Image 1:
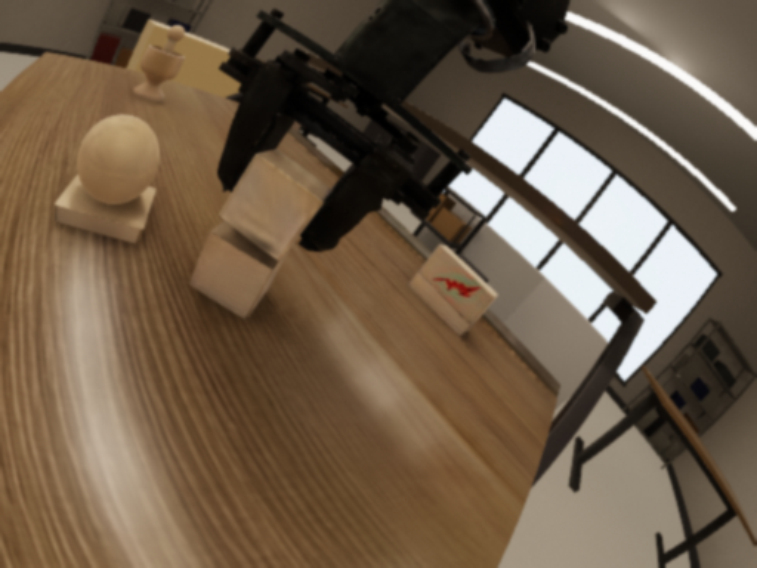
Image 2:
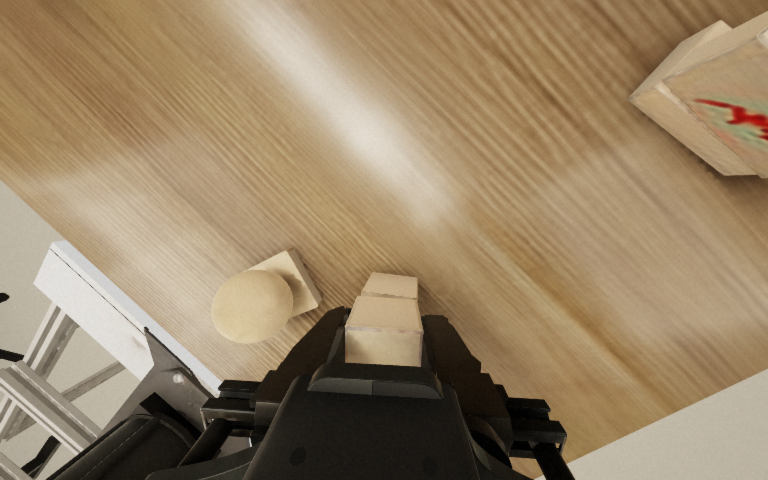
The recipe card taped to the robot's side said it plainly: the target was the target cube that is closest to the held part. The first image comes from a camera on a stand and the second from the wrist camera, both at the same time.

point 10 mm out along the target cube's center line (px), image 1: (263, 218)
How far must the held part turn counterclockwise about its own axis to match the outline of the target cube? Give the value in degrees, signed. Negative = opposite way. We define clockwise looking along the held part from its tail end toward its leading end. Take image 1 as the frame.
-1.0
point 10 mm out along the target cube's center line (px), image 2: (384, 329)
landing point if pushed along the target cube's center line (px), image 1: (254, 238)
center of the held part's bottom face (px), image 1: (259, 227)
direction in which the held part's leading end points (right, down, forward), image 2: [0.05, -0.15, 0.99]
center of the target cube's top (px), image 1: (254, 237)
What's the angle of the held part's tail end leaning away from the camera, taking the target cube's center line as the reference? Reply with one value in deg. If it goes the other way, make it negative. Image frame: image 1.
2.8
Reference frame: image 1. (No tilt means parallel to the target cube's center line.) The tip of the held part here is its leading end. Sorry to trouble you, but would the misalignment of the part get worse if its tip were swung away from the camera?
No
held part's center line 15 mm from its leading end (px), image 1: (278, 199)
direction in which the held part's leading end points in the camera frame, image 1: [-0.63, 0.71, 0.31]
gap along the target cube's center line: 5 mm
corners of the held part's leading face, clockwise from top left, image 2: (357, 295), (418, 299), (414, 354), (354, 349)
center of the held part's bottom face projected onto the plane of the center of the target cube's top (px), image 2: (387, 319)
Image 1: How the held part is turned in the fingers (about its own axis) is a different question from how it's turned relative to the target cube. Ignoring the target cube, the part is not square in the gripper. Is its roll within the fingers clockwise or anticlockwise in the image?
Clockwise
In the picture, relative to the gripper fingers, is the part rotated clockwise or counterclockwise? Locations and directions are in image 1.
It's rotated clockwise.
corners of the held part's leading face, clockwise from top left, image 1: (214, 215), (243, 199), (296, 239), (279, 262)
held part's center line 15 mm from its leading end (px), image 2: (384, 342)
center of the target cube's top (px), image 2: (386, 318)
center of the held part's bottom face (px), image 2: (385, 325)
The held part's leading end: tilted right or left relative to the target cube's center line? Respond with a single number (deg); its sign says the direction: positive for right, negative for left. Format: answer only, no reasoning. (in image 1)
-6.3
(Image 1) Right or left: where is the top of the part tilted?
right
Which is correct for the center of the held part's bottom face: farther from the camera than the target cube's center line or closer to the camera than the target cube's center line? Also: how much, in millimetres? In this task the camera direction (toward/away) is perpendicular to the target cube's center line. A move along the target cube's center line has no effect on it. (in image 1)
0 mm
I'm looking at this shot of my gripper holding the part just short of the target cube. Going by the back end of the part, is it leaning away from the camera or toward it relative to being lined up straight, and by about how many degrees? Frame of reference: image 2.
Toward the camera, 4.8°
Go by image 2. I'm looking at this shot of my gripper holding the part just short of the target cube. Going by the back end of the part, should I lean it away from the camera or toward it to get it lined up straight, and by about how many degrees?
Away from the camera, 4.8°
